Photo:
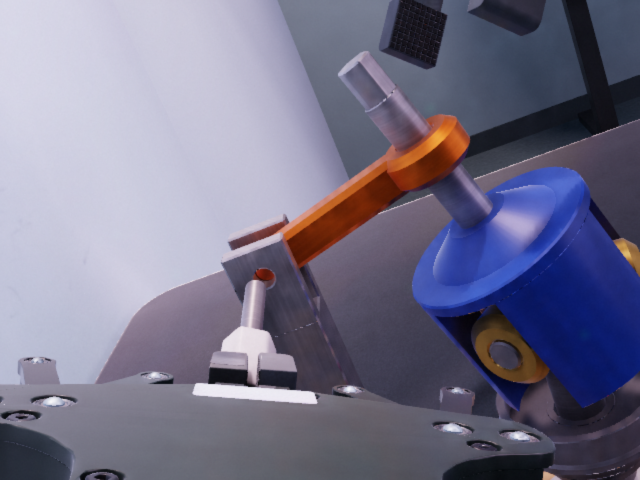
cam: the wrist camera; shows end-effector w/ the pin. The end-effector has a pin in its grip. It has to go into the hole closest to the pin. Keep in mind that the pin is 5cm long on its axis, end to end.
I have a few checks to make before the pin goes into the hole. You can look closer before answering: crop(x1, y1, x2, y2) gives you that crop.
crop(200, 240, 310, 350)
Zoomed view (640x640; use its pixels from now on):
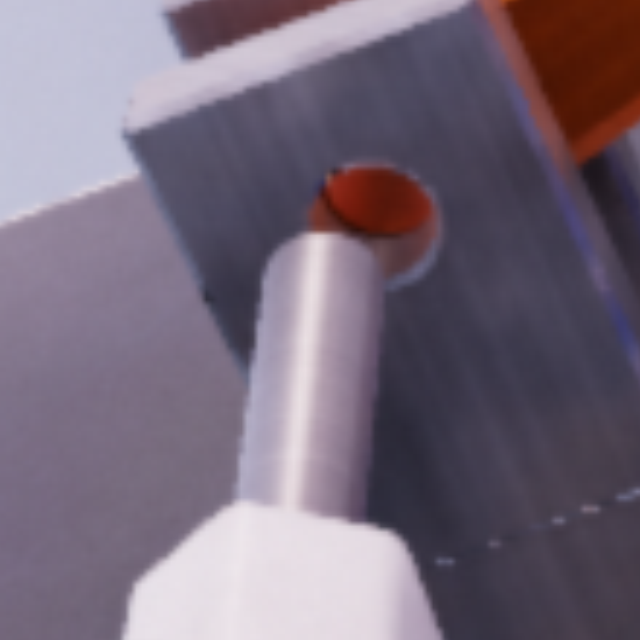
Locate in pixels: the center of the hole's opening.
(372, 225)
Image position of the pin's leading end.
(325, 272)
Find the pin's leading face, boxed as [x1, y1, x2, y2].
[266, 222, 385, 322]
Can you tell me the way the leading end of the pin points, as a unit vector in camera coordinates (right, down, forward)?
[-0.01, -0.50, 0.87]
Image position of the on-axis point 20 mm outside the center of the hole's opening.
(337, 405)
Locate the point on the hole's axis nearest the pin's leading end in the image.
(362, 279)
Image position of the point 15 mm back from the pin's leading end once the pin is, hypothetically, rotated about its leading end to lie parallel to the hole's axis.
(296, 411)
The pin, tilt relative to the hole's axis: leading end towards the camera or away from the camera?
Towards
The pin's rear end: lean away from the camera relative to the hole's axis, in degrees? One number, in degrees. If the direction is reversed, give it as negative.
7
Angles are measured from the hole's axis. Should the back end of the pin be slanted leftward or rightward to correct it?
It should be slanted leftward.
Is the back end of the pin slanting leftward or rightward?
It slants rightward.
